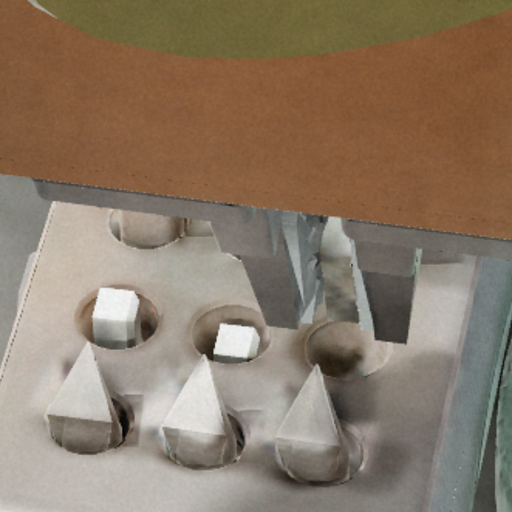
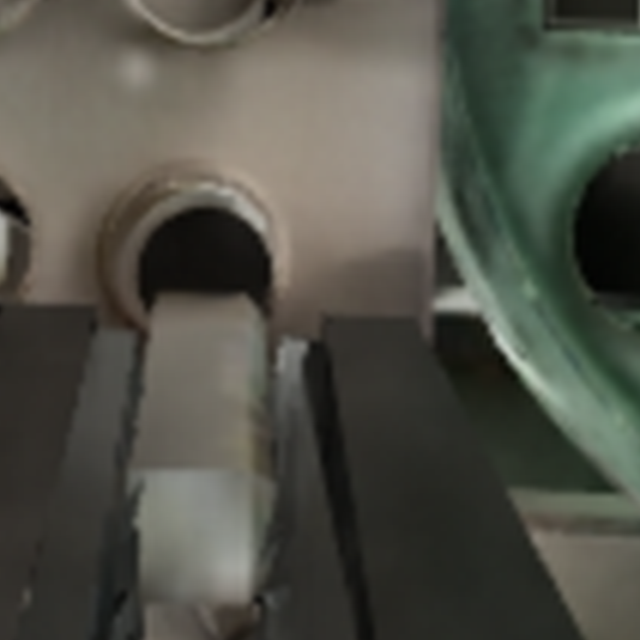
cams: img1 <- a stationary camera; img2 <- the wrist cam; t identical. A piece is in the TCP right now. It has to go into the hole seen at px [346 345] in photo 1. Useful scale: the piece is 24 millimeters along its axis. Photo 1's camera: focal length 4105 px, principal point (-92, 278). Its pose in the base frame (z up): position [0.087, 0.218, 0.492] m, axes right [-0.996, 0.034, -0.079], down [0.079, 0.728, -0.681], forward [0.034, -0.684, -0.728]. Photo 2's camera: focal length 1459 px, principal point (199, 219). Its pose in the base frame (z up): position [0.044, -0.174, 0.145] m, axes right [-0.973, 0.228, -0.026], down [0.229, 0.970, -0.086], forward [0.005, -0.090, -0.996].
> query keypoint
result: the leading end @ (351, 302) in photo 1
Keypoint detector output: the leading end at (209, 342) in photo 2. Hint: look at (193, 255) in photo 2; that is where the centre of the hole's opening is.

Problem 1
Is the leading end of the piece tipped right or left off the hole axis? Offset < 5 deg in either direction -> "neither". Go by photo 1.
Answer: neither
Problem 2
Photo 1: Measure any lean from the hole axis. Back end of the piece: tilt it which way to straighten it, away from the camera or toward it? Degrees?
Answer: Away from the camera, 20°
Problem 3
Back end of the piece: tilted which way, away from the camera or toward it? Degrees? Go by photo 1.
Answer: Toward the camera, 20°
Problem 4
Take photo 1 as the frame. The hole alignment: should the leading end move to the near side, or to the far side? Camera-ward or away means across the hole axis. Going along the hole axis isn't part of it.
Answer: far side
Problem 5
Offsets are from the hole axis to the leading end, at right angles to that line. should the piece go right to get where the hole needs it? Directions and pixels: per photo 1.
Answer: no
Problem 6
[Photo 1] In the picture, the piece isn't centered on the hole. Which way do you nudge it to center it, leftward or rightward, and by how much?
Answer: Leftward, 0.6 mm
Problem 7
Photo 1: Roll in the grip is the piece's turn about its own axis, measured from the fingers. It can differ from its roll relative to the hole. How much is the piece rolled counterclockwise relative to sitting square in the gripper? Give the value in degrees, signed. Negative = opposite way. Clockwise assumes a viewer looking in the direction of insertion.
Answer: +2
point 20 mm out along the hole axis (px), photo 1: (346, 251)
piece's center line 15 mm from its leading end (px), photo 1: (346, 260)
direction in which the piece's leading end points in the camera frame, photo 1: [0.14, 0.39, 0.91]
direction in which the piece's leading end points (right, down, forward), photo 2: [0.02, -0.26, 0.97]
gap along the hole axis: 15.8 mm
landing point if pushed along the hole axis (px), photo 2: (213, 343)
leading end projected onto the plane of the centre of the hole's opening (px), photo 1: (351, 376)
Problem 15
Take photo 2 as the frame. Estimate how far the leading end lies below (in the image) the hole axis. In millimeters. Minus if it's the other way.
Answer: +5.9
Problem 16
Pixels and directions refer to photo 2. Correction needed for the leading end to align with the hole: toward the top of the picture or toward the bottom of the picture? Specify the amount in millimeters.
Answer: 5.9 mm up
